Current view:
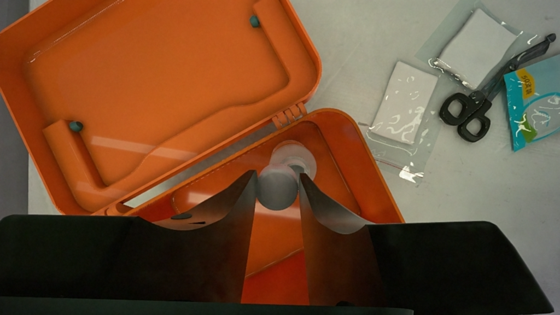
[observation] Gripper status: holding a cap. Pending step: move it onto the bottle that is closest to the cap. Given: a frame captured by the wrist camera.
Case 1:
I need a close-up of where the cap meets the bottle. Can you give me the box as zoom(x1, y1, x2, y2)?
zoom(210, 140, 320, 250)
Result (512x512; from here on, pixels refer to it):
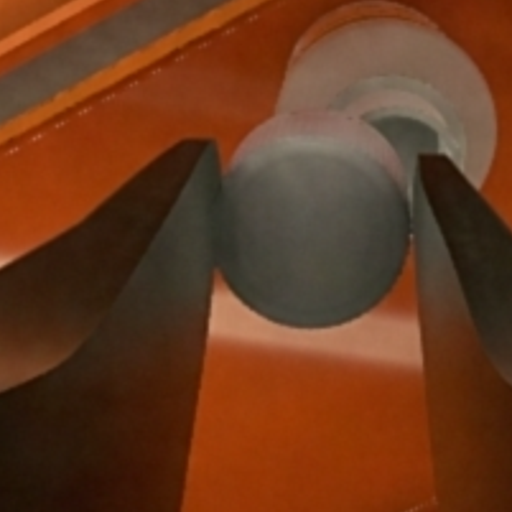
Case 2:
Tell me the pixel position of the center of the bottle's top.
(396, 172)
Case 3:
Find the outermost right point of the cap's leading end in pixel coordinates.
(408, 199)
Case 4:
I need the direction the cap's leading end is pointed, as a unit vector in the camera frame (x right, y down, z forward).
[0.03, -0.13, 0.99]
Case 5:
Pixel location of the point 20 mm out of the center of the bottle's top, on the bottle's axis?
(404, 202)
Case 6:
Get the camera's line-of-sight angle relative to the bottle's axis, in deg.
13°
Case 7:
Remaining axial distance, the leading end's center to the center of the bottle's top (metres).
Unclear when looking along the axis: roughly 0.0060 to 0.0260 m. A side view would settle it.
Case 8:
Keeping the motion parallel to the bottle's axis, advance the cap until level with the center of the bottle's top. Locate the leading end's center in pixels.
(316, 171)
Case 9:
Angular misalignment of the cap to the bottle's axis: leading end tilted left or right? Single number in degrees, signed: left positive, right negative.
-1
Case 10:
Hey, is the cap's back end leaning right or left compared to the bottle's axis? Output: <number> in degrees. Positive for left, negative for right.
1
